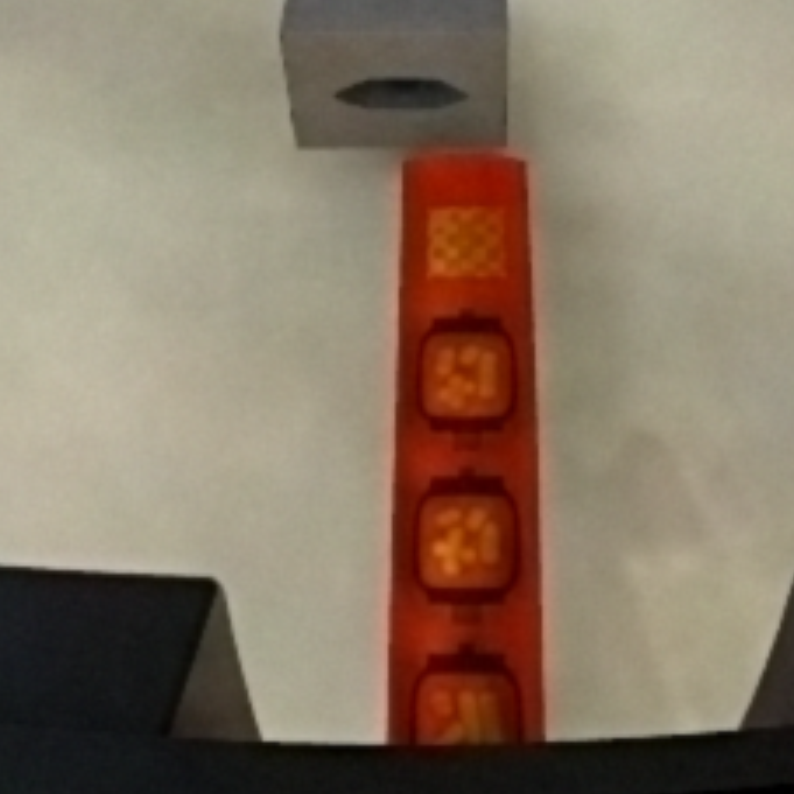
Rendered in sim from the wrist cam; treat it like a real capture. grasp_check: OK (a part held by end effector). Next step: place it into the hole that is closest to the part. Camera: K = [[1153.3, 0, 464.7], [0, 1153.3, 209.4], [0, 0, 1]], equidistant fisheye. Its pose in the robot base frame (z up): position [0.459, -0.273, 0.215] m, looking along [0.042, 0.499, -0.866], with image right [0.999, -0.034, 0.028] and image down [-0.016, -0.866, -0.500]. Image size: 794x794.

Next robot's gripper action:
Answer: Tilt the part's tail end 10 degrees toward the camera, pivoting on its leading end. Move the part 11.6 mm left and 8.6 mm toward the camera. Then push it straight in.
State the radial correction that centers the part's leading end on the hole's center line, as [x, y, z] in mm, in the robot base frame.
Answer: [-11.4, 2.5, 8.5]
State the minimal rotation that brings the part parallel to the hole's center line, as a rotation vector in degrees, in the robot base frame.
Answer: [-10, 0, 0]
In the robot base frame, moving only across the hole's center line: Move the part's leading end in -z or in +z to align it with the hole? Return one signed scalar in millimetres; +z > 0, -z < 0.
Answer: +8.5
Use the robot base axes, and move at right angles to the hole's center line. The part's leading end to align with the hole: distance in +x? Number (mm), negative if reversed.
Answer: -11.4
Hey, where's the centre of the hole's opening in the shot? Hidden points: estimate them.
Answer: [401, 94]
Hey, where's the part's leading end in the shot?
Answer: [464, 159]
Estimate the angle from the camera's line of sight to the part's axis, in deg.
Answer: 55
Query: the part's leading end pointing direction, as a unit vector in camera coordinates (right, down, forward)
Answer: [0.00, -0.84, 0.54]
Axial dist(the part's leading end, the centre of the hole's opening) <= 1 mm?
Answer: no
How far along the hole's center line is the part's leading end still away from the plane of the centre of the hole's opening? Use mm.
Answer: 7.3 mm
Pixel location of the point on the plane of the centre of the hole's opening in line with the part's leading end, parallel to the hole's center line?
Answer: [464, 131]
